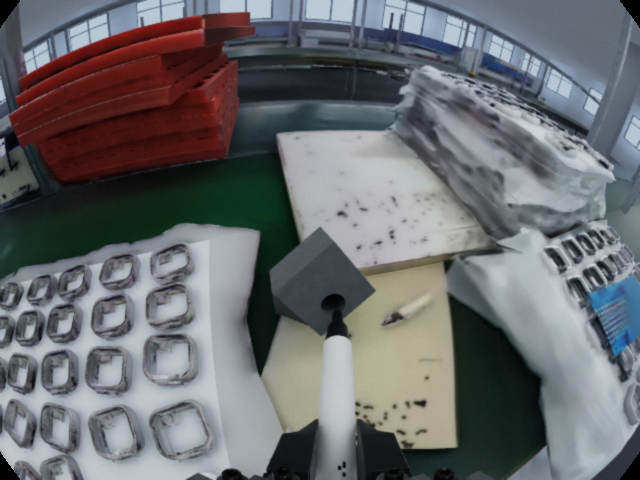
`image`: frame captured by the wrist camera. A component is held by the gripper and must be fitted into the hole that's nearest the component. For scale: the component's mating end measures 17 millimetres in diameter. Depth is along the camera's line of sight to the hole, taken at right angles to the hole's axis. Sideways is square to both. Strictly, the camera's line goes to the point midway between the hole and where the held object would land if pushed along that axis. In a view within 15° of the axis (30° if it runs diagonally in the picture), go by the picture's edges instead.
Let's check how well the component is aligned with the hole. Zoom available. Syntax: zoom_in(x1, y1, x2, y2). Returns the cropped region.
zoom_in(280, 270, 420, 410)
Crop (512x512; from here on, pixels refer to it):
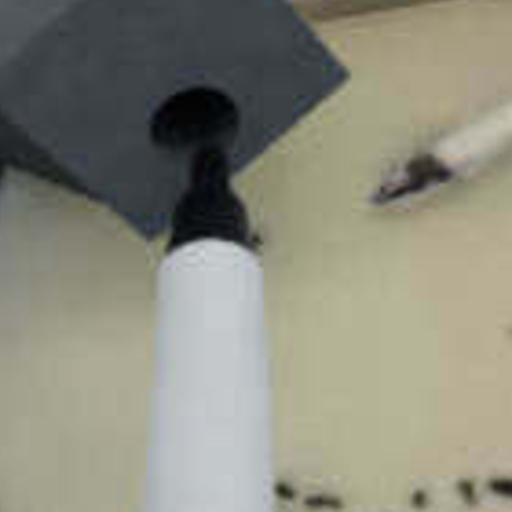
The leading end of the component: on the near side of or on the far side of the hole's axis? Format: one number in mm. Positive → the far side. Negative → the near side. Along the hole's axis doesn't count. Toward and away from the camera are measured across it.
-2
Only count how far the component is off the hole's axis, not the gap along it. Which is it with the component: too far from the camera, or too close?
Too close to the camera, 2 mm.
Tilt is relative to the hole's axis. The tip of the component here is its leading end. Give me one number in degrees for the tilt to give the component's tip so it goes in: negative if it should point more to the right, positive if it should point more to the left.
+18°
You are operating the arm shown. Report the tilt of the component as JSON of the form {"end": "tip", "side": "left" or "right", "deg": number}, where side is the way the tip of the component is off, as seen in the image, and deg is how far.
{"end": "tip", "side": "right", "deg": 18}
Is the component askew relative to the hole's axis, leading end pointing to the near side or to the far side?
near side
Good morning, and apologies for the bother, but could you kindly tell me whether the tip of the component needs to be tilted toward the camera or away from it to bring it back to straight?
Away
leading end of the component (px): [209, 147]
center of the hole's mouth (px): [195, 128]
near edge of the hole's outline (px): [176, 93]
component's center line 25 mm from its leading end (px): [210, 240]
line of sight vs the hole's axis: 34 degrees
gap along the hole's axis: 11 mm
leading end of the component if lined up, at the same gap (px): [209, 155]
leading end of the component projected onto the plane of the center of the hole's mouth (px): [194, 119]
